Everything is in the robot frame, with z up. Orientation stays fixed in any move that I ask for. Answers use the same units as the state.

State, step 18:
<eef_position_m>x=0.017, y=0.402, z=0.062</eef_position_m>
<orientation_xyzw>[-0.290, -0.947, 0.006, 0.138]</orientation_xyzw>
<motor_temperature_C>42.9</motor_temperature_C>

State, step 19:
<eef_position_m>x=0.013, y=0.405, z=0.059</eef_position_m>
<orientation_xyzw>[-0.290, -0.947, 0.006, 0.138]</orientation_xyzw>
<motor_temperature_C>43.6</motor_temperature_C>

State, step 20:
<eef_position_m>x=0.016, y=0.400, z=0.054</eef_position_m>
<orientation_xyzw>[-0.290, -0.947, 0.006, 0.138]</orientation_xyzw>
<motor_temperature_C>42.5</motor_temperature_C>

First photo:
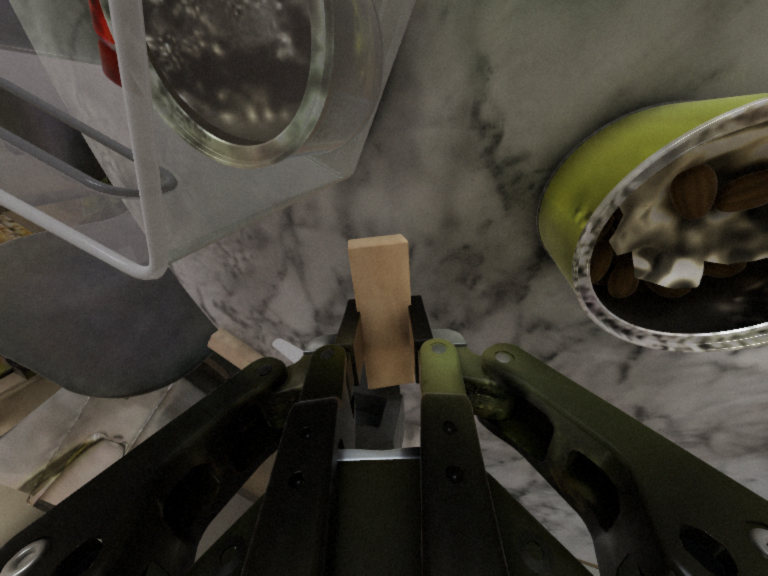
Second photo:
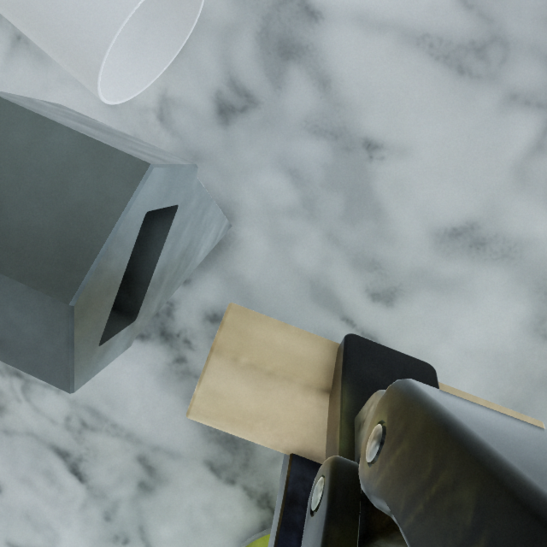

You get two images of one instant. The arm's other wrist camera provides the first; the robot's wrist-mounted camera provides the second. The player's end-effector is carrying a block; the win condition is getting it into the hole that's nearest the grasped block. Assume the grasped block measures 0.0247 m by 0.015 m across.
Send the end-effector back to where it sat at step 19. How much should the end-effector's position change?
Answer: x=-0.003, y=0.005, z=0.005
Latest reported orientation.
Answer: [-0.290, -0.947, 0.006, 0.138]
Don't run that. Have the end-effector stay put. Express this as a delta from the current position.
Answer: x=0.000, y=0.000, z=0.000
